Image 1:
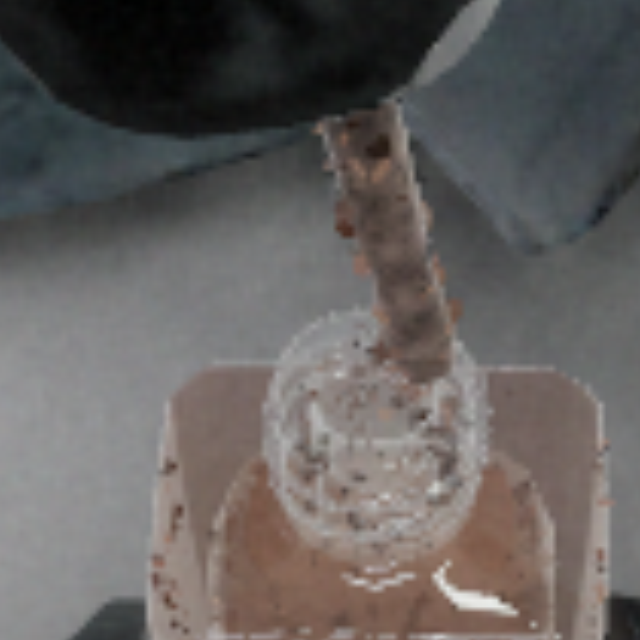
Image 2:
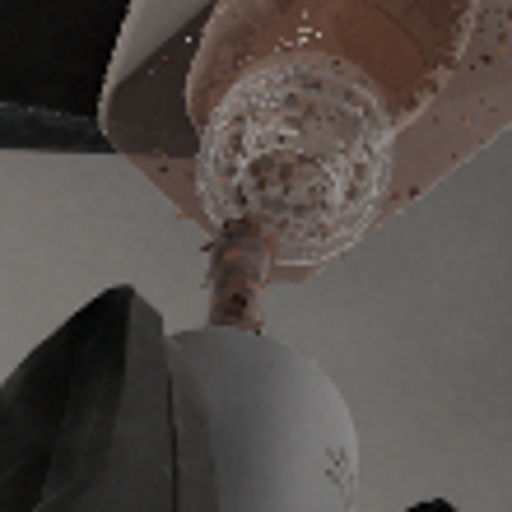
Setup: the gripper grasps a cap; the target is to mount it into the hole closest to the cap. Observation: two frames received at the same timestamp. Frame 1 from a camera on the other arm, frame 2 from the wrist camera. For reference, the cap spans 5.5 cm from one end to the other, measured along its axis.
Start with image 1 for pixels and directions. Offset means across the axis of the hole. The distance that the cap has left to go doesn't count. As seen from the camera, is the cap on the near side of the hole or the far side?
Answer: near
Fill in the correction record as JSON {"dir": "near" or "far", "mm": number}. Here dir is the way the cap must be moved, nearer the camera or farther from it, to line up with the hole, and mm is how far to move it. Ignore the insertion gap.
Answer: {"dir": "far", "mm": 1}
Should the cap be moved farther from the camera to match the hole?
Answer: Yes
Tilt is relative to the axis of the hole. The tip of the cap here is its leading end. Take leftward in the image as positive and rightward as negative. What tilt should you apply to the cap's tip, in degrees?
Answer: 9.9°
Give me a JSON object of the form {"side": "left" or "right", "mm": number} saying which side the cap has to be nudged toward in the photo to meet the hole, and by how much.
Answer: {"side": "left", "mm": 2}
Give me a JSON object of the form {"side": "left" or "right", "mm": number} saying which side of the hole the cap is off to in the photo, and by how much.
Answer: {"side": "right", "mm": 2}
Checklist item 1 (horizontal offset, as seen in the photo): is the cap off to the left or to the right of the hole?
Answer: Right
